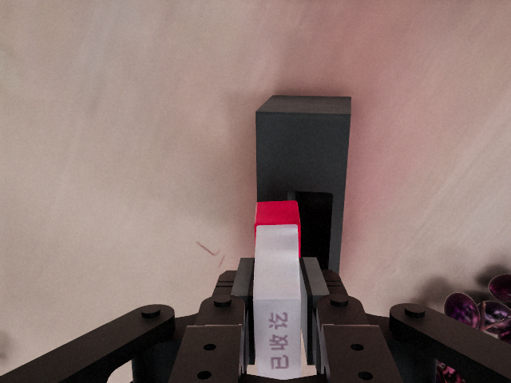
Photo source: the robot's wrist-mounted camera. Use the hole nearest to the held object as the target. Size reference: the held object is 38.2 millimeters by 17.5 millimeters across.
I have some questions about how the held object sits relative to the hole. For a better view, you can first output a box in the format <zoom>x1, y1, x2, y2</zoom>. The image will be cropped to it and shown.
<zoom>140, 123, 400, 383</zoom>
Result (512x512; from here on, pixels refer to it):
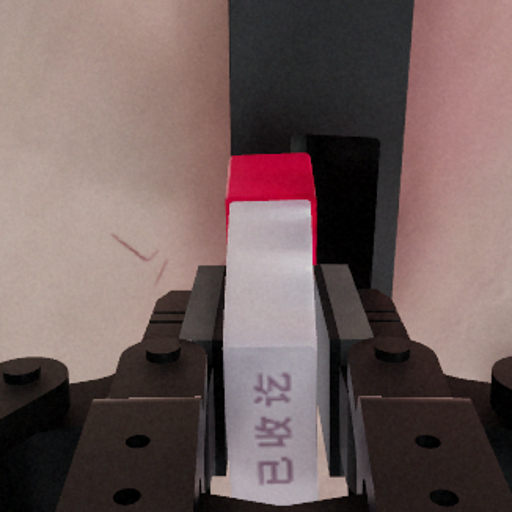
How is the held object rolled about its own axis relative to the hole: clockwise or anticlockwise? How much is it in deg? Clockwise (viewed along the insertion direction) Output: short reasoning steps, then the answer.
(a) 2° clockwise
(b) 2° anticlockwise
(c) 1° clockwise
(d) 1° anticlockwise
Across its leading end, its midline runs from (232, 232) to (310, 230)
Matched to the hole, that would run from (232, 231) to (310, 231)
So it's rolled about 2° anticlockwise
So: b
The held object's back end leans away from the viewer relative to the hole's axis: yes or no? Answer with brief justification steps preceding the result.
If it were straight, the held object would be seen about 31° from end-on
It's seen about 28° from end-on
Its back end leans 31 - 28 = 3° toward the viewer, so its leading end points away from the viewer
So: no
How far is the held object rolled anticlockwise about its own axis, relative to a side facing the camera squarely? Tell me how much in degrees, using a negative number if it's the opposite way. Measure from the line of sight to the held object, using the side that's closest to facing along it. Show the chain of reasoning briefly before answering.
Across its leading end, its midline runs from (232, 232) to (310, 230)
Square to the camera, that would run from (232, 231) to (310, 231)
So it's rolled about 0°
So: 0
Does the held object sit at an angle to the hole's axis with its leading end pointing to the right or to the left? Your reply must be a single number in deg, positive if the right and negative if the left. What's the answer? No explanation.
-9
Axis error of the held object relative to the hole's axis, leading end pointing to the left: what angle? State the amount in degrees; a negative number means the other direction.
9
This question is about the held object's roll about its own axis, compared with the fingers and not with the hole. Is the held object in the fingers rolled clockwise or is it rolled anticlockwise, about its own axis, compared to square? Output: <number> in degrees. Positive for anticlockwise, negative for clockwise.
1
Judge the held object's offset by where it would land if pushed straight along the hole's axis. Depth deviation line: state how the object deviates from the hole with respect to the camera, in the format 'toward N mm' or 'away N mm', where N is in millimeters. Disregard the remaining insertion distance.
away 3.1 mm
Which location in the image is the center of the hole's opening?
(332, 215)
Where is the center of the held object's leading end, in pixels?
(271, 231)
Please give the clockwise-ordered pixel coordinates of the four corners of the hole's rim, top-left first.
(290, 132), (380, 138), (370, 294), (288, 285)
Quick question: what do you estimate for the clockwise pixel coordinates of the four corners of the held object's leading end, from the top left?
(228, 153), (310, 152), (310, 303), (235, 304)
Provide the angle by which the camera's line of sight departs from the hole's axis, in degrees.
29°
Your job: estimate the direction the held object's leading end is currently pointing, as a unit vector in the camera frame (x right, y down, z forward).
[0.04, -0.37, 0.93]
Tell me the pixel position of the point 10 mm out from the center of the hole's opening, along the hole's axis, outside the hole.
(327, 237)
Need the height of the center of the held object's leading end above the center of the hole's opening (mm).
8.8 mm
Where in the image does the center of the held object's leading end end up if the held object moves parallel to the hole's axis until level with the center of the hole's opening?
(277, 212)
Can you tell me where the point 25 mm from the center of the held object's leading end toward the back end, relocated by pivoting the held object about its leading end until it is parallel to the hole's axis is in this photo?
(250, 294)
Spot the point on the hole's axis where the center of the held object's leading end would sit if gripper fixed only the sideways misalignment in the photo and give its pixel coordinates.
(328, 234)
